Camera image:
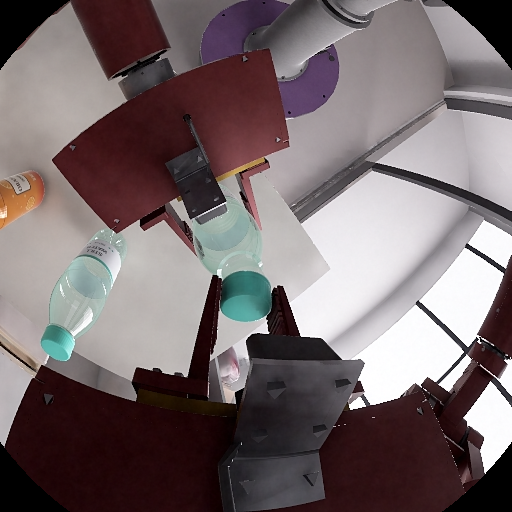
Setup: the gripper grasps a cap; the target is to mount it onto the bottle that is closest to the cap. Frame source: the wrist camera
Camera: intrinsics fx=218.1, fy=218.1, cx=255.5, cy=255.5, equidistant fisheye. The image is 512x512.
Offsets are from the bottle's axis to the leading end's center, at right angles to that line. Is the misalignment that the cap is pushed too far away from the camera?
Yes

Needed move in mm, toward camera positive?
2.2 mm

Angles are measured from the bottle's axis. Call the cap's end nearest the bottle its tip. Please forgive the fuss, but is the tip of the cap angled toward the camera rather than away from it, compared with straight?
Yes

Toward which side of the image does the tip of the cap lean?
Right

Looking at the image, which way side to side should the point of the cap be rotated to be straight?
Left

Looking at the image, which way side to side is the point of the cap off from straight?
Right
